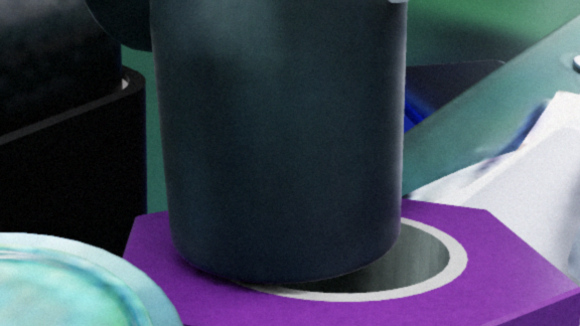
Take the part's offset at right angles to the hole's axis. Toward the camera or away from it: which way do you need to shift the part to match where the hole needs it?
Away
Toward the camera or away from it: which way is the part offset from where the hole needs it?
Toward
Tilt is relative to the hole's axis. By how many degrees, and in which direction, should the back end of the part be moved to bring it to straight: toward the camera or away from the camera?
7°, away from the camera
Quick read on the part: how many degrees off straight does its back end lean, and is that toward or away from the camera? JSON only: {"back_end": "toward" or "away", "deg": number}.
{"back_end": "toward", "deg": 7}
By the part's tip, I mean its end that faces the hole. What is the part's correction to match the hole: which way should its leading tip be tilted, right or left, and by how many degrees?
Left, 2 degrees
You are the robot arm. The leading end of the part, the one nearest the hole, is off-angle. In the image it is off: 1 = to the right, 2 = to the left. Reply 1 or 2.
1
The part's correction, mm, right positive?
10.2 mm
